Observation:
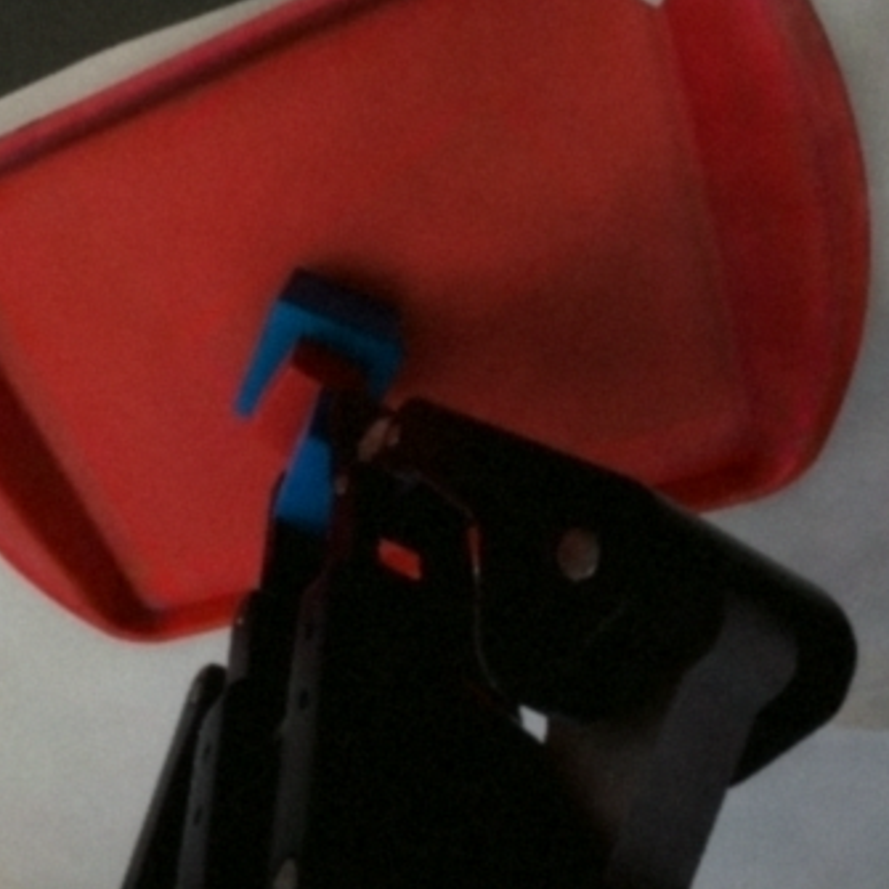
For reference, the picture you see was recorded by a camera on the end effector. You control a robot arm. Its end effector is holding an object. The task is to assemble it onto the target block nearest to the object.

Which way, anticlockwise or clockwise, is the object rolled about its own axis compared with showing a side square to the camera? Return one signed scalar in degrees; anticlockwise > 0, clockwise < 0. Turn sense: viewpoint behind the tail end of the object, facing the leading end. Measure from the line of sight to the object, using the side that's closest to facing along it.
-15
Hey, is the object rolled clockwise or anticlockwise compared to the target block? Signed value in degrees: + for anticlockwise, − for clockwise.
+11
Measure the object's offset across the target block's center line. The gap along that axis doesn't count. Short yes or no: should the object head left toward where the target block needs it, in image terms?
Yes
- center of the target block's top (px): [305, 423]
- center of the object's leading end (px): [348, 440]
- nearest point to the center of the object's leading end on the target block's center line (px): [304, 428]
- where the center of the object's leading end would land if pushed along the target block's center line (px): [349, 435]
